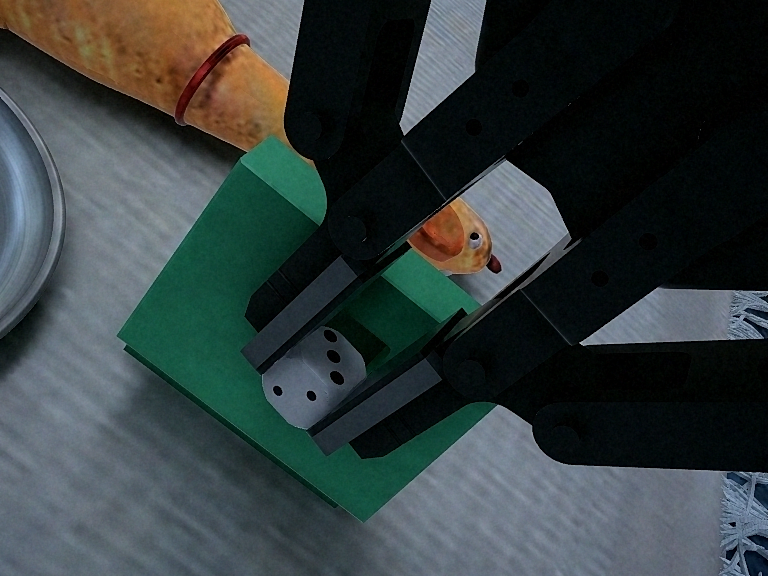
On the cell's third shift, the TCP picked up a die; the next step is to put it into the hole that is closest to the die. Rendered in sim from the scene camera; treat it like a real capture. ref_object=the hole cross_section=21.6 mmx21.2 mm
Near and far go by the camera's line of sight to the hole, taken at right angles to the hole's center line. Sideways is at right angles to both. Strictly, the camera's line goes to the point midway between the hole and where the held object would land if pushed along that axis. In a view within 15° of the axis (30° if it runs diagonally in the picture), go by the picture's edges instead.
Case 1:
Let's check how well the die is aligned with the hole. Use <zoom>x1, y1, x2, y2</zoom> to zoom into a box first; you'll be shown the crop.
<zoom>260, 190, 550, 480</zoom>
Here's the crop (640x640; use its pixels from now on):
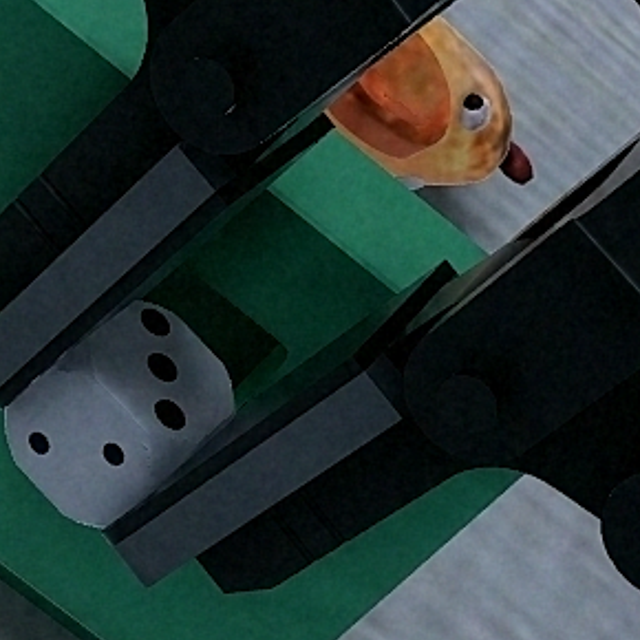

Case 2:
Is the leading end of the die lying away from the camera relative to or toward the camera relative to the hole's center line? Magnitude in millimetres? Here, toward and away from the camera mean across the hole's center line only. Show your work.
Leading end at (162, 380), hole at (157, 352)
Gap along the axis ≈ 9.5 mm
Pushed straight in, it lands at (185, 335)
Its miss has a component of 28.0 px toward the camera
Scale that way ≈ 7.77 px/mm
Offset = 28.0 / 7.77 = 3.6 mm
So: toward, 3.6 mm

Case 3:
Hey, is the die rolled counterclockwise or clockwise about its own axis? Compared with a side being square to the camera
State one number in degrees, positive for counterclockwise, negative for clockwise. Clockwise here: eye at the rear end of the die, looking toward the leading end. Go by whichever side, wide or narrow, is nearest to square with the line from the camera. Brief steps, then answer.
Across its leading end, its midline runs from (108, 324) to (215, 437)
Square to the camera, that would run from (113, 319) to (210, 442)
So it's rolled about 7° counterclockwise
So: 7

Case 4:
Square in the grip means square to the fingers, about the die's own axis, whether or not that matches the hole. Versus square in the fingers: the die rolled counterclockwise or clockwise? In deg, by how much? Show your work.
Across its leading end, its midline runs from (108, 324) to (215, 437)
Square in the fingers, that would run from (113, 319) to (210, 442)
So it's rolled about 7° counterclockwise
So: counterclockwise, 7 deg

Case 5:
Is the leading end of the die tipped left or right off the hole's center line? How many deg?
right, 15 deg

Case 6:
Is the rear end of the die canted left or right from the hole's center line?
left

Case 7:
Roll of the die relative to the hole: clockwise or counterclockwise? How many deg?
0 deg

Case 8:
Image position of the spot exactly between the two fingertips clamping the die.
(140, 396)

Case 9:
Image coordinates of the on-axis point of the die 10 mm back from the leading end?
(109, 421)

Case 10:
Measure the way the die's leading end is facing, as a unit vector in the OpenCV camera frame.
[0.45, -0.32, 0.83]

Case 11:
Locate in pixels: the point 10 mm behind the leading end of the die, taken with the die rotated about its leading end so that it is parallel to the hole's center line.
(134, 433)
